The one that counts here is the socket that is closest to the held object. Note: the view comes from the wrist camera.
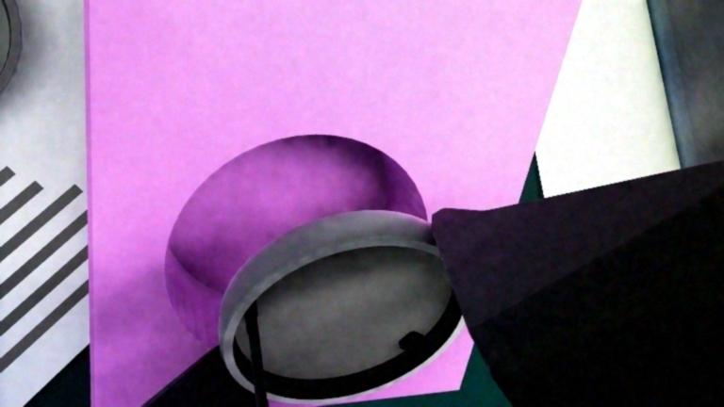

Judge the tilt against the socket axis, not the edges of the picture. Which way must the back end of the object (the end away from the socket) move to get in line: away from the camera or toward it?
Toward it

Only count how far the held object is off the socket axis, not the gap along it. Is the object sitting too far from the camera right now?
Yes

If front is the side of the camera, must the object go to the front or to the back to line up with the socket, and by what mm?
To the front, 5.6 mm.

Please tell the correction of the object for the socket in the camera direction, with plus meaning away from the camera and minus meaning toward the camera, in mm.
-5.6 mm

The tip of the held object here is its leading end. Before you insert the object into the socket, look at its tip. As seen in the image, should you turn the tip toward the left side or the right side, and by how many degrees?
The left side, 7 degrees

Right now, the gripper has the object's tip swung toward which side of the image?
Right

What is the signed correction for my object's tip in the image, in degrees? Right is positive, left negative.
-7°

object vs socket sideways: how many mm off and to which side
3.6 mm, right

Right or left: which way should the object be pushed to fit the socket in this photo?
It should be pushed to the left.

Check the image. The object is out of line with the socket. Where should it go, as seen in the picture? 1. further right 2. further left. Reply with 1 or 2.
2
